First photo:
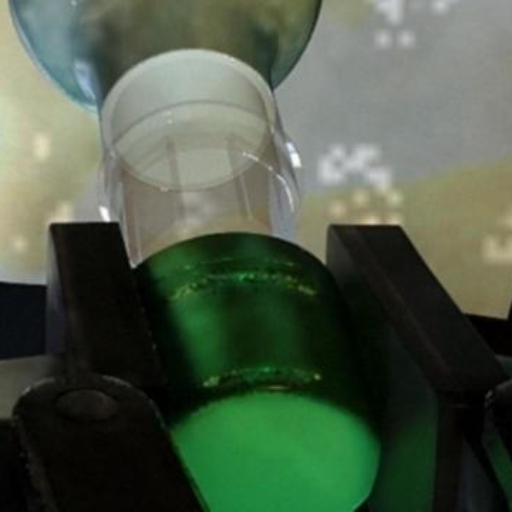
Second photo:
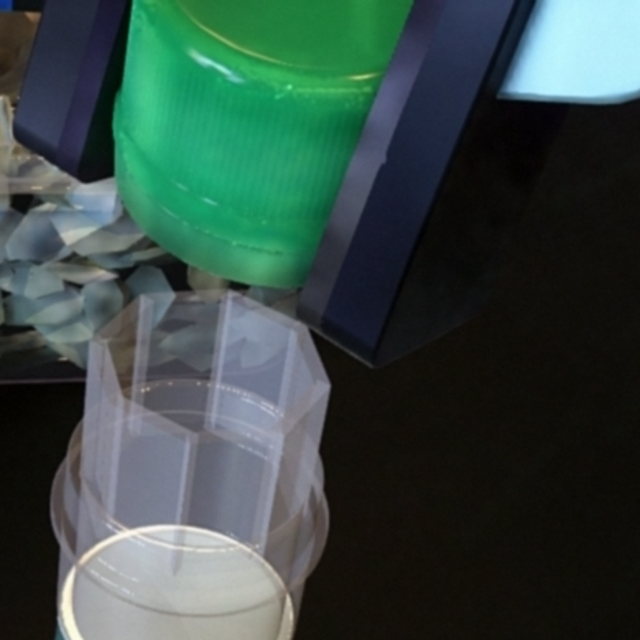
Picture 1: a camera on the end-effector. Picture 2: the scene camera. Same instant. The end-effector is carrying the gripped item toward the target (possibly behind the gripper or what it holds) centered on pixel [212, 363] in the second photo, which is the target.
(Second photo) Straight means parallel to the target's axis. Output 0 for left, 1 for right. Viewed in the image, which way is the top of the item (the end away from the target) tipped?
1
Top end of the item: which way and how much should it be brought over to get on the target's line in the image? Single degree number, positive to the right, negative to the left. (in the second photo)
-2°
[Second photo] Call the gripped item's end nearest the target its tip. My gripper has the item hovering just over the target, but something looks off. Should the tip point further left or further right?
Further right.
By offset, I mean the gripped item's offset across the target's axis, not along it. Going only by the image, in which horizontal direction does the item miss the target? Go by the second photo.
Rightward
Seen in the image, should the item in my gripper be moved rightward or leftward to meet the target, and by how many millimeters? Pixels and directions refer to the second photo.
Leftward, 2.4 mm
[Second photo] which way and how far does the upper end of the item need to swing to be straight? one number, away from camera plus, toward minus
+5°
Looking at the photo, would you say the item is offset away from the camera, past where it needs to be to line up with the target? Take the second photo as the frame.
Yes
